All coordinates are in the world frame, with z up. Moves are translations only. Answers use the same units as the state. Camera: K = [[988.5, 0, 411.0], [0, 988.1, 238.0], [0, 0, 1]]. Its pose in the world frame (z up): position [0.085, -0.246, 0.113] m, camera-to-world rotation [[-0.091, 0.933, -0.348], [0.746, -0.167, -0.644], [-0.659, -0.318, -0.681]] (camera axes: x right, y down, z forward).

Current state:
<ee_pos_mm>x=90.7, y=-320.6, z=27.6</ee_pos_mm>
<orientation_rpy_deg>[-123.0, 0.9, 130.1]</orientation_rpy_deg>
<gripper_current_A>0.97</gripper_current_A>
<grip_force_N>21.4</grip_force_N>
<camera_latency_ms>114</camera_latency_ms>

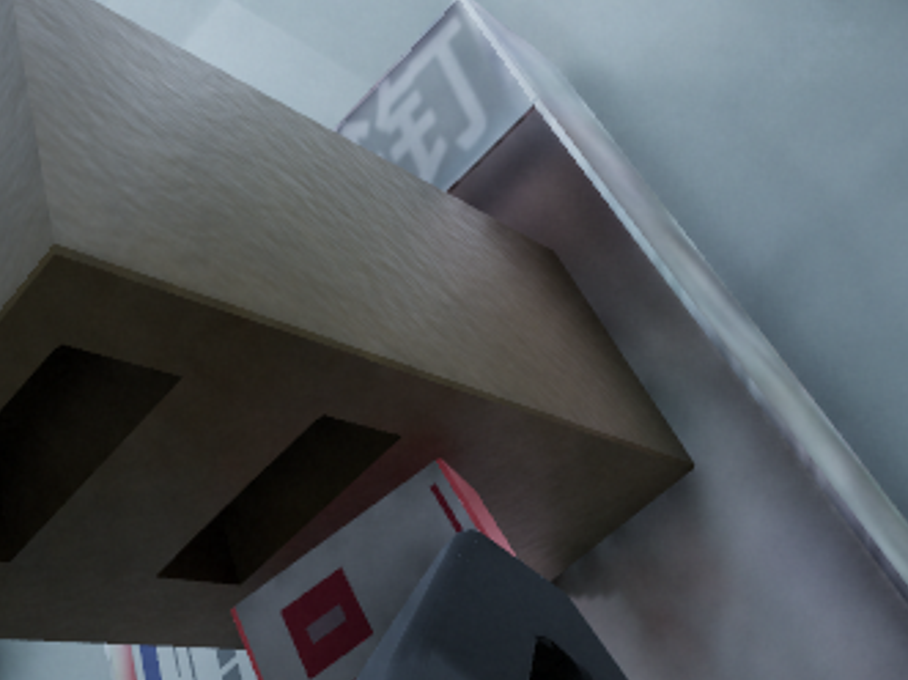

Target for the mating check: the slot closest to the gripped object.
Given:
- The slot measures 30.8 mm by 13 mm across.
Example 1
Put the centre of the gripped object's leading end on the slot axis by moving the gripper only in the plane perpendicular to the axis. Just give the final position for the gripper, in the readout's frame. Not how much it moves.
x=91.0, y=-321.0, z=38.3
